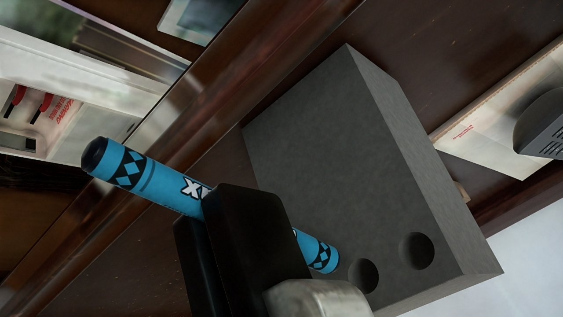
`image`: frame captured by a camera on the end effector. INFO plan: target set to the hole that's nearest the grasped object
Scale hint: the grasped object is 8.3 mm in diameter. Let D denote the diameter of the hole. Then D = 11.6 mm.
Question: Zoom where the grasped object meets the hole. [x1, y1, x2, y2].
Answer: [270, 207, 380, 317]
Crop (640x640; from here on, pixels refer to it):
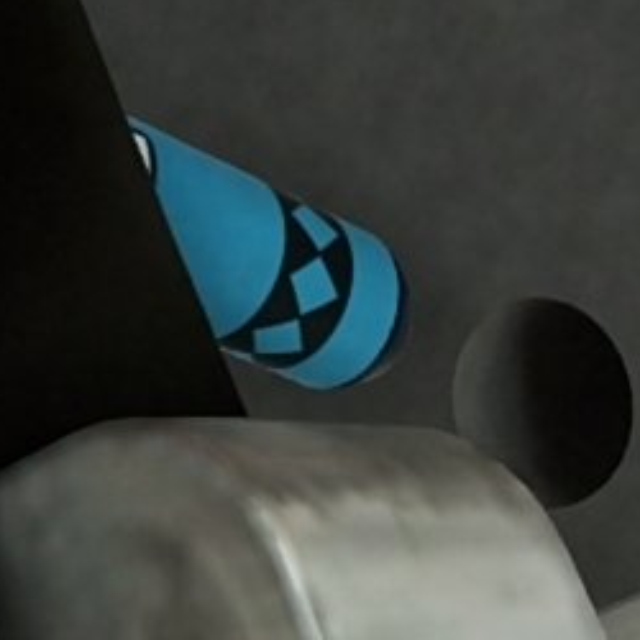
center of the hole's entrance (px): (540, 401)
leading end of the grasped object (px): (373, 324)
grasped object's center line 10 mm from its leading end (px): (243, 266)
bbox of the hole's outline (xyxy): [452, 297, 633, 508]
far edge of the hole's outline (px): (452, 401)
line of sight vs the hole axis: 29°
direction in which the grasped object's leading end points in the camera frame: [0.71, 0.43, 0.55]
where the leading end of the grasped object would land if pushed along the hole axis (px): (543, 328)

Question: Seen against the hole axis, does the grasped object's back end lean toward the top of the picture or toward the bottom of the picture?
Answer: up

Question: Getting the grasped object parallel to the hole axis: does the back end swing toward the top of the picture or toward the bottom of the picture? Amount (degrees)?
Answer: 16° down

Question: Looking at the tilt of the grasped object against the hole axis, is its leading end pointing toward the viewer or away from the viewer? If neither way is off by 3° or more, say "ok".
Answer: toward
